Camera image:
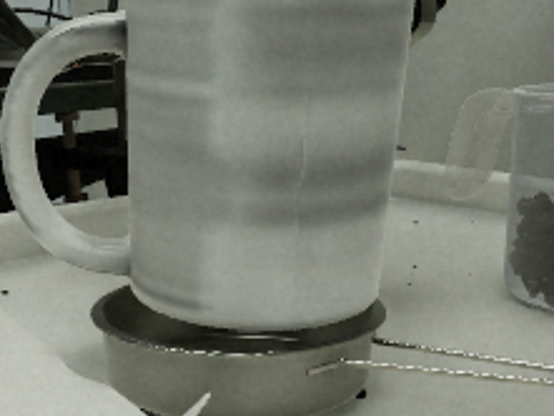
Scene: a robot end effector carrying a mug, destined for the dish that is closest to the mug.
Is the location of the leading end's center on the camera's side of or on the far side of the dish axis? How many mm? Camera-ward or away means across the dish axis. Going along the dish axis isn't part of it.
Can't tell exactly from this view: probably between 9.0 mm to the camera's side and 4.0 mm to the far side. I'd look again from closer, or from another side.

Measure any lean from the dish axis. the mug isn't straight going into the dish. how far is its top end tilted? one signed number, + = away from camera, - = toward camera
-4°

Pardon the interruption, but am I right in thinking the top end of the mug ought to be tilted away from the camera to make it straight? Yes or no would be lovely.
Yes

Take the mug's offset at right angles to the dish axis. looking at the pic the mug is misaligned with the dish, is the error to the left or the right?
to the right

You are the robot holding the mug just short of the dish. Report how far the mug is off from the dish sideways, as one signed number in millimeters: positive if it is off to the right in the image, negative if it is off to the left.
+5.3 mm

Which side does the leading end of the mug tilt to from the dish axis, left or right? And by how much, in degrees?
left, 2°

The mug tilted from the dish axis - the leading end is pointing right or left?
left
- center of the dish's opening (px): (236, 305)
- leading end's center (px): (252, 287)
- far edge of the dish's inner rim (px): (238, 272)
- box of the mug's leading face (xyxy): [131, 252, 376, 332]
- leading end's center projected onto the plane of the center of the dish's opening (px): (252, 304)
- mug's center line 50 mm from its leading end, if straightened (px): (256, 127)
